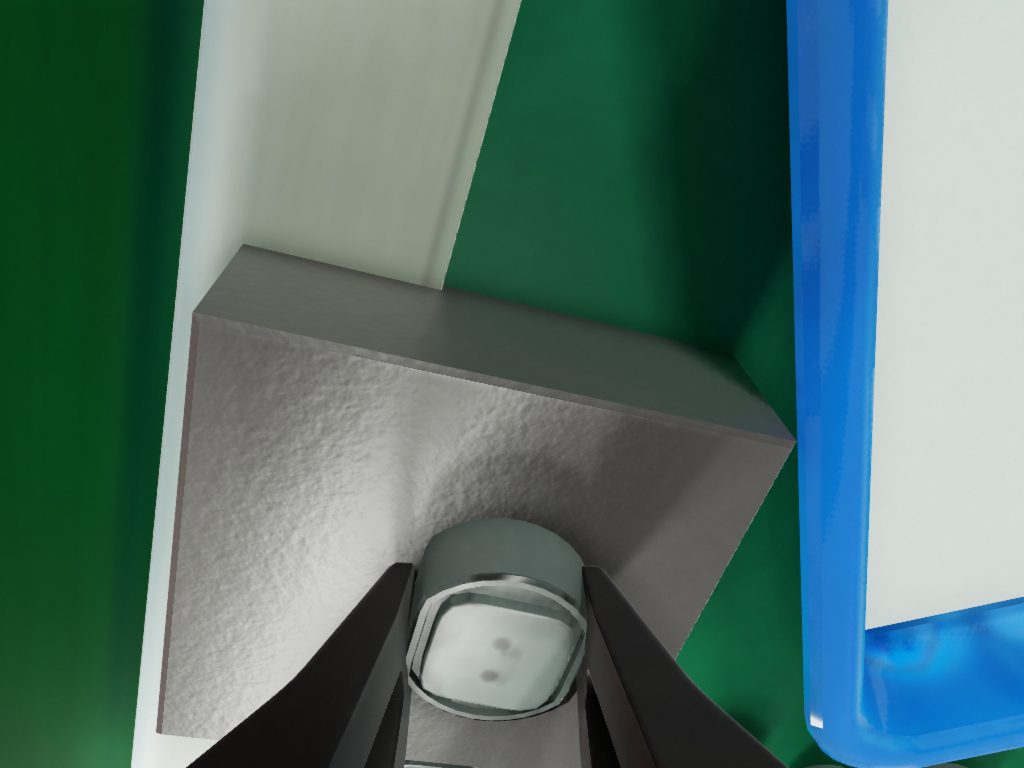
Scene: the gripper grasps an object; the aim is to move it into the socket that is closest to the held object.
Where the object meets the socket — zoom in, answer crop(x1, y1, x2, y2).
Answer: crop(210, 218, 760, 768)
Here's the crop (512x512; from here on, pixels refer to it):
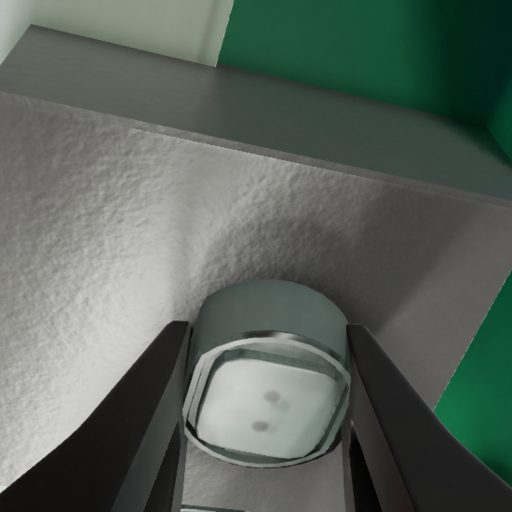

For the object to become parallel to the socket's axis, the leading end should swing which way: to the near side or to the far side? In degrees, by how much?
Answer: near side, 1 degree

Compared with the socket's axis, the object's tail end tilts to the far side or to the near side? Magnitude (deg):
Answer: near side, 1 degree

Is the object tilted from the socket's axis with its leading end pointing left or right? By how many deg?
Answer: right, 4 degrees

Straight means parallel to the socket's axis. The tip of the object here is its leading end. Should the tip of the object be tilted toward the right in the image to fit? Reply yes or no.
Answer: no

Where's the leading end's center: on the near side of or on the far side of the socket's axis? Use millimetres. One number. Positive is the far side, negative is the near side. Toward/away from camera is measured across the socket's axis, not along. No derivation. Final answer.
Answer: -16.3

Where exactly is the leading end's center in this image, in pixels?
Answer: [266, 343]

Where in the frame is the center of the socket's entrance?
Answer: [274, 407]

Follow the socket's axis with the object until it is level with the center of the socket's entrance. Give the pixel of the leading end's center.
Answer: [266, 339]

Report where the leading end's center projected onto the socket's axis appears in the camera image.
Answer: [274, 411]

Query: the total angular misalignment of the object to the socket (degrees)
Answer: 4 degrees
